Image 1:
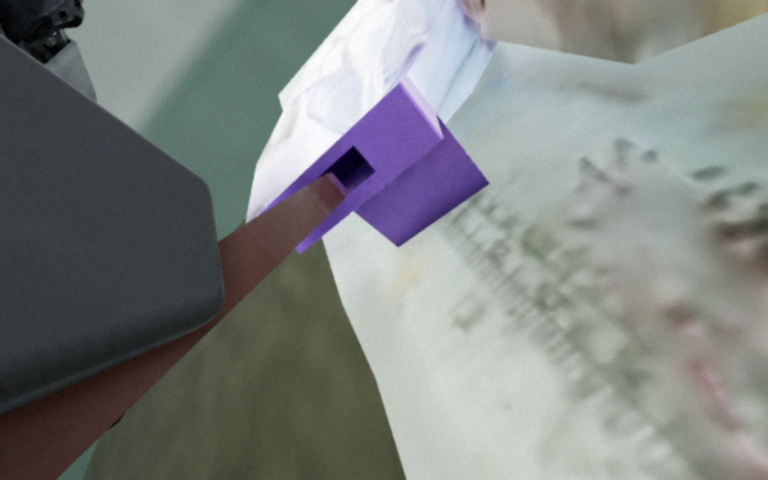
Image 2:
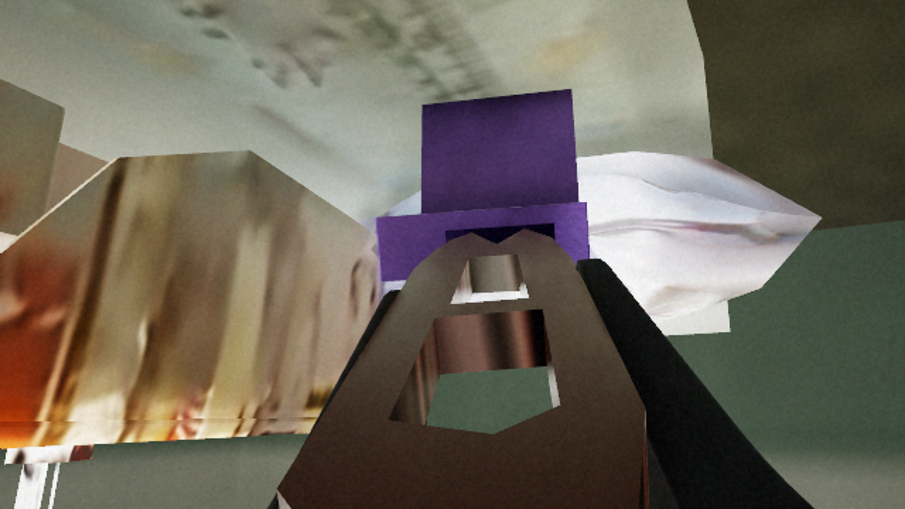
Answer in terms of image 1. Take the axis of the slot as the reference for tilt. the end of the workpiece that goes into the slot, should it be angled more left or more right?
left

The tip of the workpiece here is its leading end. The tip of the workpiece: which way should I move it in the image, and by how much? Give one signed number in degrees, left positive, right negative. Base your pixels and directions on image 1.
8°

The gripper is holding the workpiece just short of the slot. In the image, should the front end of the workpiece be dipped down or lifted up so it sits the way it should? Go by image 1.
up

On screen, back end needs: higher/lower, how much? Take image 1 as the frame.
Lower, 2°

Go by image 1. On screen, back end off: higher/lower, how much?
Higher, 2°
